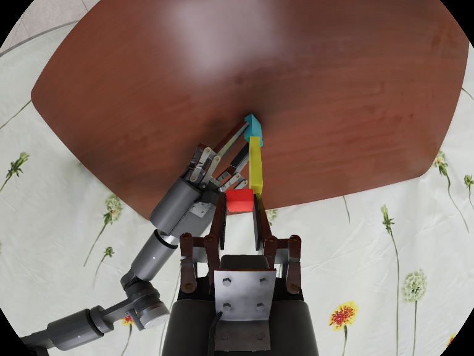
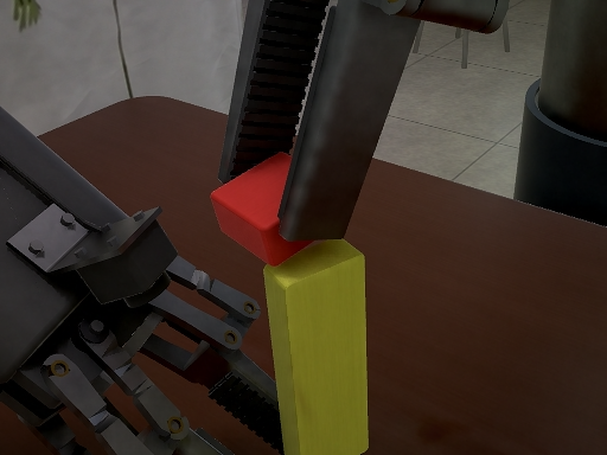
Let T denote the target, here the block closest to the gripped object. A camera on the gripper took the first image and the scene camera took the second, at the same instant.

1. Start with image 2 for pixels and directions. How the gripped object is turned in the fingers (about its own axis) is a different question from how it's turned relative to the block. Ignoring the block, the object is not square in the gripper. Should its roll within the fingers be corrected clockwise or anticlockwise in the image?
Clockwise

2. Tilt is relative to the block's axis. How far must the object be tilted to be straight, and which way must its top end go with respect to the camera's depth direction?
5 degrees, top end away from the camera

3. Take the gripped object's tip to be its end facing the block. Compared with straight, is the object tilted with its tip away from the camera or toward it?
It's tilted with its tip away from the camera.

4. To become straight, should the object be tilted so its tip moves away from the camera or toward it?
It should be tilted so its tip moves toward the camera.

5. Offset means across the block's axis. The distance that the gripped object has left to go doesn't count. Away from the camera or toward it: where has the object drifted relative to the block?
Away from it

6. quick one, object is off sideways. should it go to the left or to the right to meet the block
to the right

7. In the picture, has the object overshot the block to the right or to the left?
It has overshot to the left.

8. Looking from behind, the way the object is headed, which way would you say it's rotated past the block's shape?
Counterclockwise.

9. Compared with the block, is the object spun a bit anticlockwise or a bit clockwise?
anticlockwise

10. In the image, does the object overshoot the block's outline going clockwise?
No.

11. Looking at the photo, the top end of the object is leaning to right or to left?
left

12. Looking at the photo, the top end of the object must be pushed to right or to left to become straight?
right
